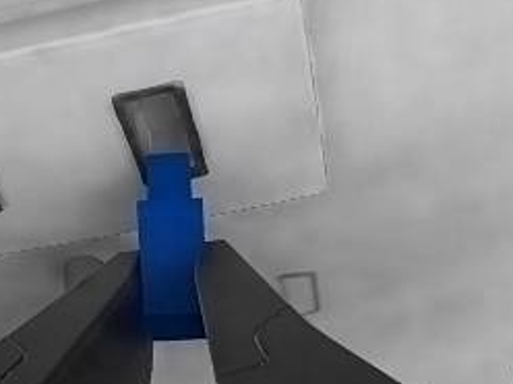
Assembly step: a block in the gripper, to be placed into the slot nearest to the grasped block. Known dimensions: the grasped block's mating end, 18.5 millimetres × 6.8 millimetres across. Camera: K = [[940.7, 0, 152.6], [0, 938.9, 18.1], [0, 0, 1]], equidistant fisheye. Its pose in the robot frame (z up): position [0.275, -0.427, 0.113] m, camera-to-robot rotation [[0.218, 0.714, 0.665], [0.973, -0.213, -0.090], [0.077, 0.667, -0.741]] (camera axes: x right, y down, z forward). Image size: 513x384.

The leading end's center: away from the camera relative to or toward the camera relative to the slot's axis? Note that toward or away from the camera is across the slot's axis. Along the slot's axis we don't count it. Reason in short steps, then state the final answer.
Leading end at (169, 185), slot at (162, 137)
Gap along the axis ≈ 2.4 mm
Pushed straight in, it lands at (168, 174)
Its miss has a component of 37.1 px away from the camera
Scale that way ≈ 3.85 px/mm
Offset = 37.1 / 3.85 = 9.6 mm
Answer: away
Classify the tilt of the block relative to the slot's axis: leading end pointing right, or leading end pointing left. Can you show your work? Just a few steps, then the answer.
Leading end at (169, 185)
20 mm back along its center line: (174, 292)
If it were straight, that would be at (181, 287)
The difference has a component of 7.1 px left
At about 6.53 px/mm, that's 7.1 / 6.53 = 1.1 mm
Its back end leans asin(1.1 / 20) = 3° that way, so its leading end points right
Answer: right
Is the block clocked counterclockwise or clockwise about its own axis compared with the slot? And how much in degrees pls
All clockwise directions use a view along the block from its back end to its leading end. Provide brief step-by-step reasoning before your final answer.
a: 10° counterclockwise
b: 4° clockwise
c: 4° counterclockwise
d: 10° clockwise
Across its leading end, its midline runs from (148, 186) to (189, 184)
Matched to the slot, that would run from (149, 188) to (189, 182)
So it's rolled about 10° clockwise
Answer: d
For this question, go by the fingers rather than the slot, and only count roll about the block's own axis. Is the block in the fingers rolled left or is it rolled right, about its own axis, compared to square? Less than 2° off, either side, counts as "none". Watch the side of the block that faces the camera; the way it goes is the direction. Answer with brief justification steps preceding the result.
Across its leading end, its midline runs from (148, 186) to (189, 184)
Square in the fingers, that would run from (149, 188) to (189, 183)
So it's rolled about 8° right
Answer: right
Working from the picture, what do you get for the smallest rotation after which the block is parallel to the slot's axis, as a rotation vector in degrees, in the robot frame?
[-4, -3, 0]
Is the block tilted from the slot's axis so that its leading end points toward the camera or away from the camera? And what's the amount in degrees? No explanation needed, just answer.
toward, 4°
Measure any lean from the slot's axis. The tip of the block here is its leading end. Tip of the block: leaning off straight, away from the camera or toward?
Toward
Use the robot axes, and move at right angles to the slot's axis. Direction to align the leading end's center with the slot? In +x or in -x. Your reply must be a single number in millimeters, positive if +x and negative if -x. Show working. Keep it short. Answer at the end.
Move right ≈ -0.2 mm, along [0.14, 0.99, 0.00]
Move away from the camera ≈ -9.6 mm, along [0.99, -0.14, 0.00]
x: -0.2 × 0.14 + -9.6 × 0.99 = -9.5 mm
Answer: -9.5
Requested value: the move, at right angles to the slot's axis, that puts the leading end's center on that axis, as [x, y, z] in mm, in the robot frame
[-9.6, 1.1, 0.0]
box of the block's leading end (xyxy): [146, 152, 190, 216]
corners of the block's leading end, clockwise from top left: (146, 154), (189, 152), (190, 214), (151, 216)
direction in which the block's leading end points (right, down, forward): [-0.03, -0.72, 0.70]
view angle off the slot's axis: 49°
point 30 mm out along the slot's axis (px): (180, 298)
